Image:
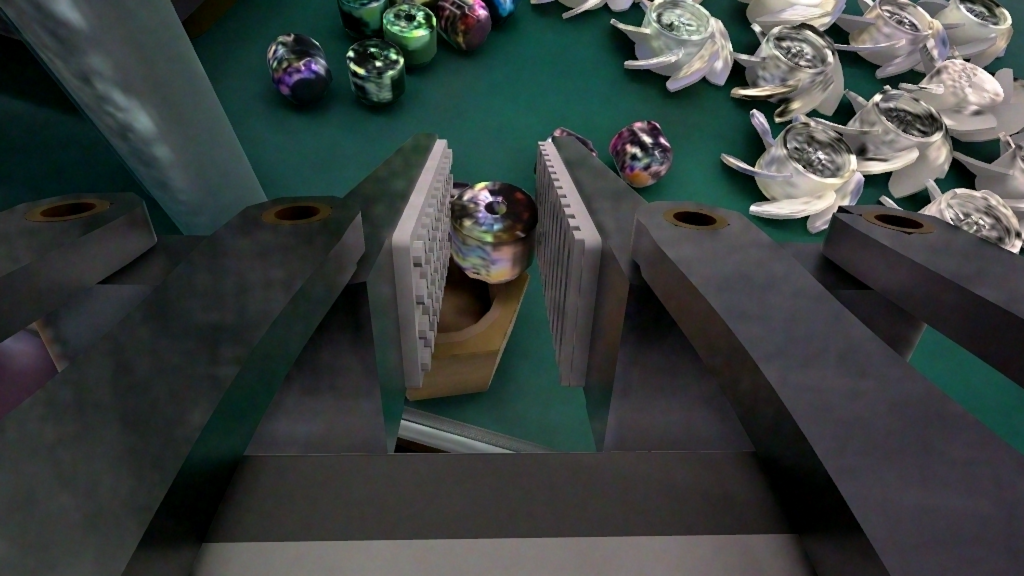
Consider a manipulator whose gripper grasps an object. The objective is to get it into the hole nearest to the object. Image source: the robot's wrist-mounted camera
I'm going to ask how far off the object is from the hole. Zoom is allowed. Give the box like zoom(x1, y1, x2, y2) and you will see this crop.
zoom(340, 70, 660, 390)
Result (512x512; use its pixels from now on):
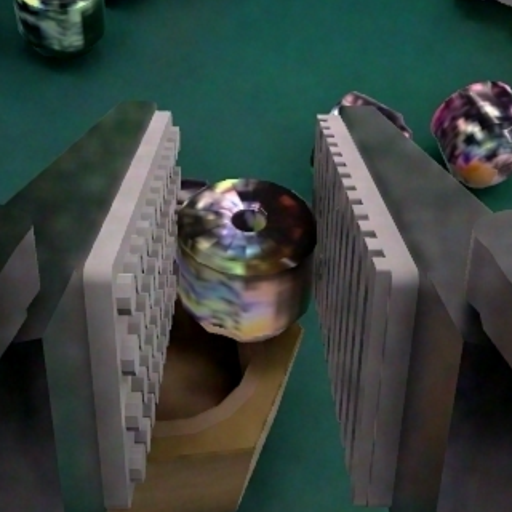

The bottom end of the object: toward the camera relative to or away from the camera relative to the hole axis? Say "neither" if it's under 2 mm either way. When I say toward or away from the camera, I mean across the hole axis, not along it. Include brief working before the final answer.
Bottom at (244, 309), hole at (164, 339)
Gap along the axis ≈ 2.8 mm
Pushed straight in, it lands at (242, 318)
Its miss has a component of 29.3 px away from the camera
Scale that way ≈ 6.01 px/mm
Offset = 29.3 / 6.01 = 4.9 mm
Answer: away

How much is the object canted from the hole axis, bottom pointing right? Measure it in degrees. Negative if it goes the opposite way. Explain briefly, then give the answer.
Bottom at (244, 309)
10 mm back along its center line: (246, 258)
If it were straight, that would be at (251, 270)
The difference has a component of 5.6 px left
At about 7.48 px/mm, that's 5.6 / 7.48 = 0.7 mm
Its rear end leans asin(0.7 / 10) = 4° that way, so its bottom points right
Answer: 4

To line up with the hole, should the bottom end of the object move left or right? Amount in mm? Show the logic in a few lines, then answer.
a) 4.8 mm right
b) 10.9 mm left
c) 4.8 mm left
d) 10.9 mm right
Bottom at (244, 309), hole at (164, 339)
Gap along the axis ≈ 2.8 mm
Pushed straight in, it lands at (242, 318)
Its miss has a component of 75.1 px right
Scale that way ≈ 6.92 px/mm
Offset = 75.1 / 6.92 = 10.9 mm
Answer: b

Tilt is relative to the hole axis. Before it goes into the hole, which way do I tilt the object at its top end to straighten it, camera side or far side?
Camera side

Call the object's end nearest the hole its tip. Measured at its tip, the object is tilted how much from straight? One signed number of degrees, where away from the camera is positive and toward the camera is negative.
-12°

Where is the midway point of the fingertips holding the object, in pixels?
(247, 198)

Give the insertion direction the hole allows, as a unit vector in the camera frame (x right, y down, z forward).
[-0.13, 0.47, 0.88]

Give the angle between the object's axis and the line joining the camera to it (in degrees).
43°

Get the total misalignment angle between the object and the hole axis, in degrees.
13°
